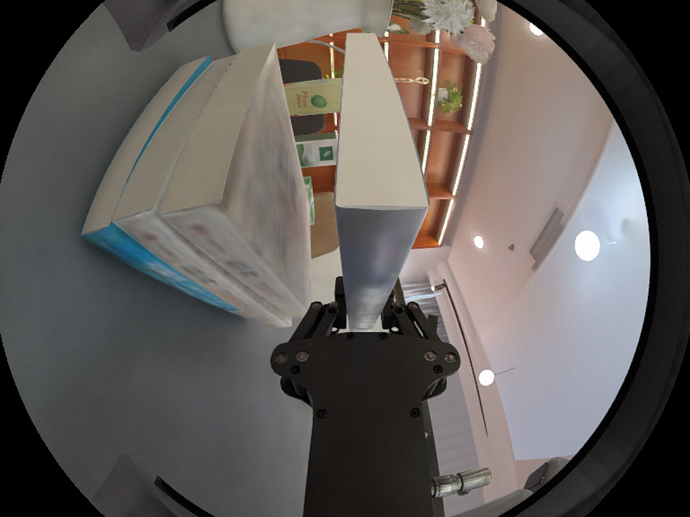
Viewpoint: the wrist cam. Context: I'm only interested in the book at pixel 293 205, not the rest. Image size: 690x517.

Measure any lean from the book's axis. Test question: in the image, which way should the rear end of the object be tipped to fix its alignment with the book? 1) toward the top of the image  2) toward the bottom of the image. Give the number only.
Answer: 1
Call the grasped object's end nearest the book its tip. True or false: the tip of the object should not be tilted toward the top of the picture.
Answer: True
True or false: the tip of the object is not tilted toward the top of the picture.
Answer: False
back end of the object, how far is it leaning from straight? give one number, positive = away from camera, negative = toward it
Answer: -5°
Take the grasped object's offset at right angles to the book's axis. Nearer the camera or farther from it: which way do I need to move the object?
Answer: Farther from it.
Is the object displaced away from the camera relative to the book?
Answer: No
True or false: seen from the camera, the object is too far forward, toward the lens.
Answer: True
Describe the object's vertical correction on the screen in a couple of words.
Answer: Move it up
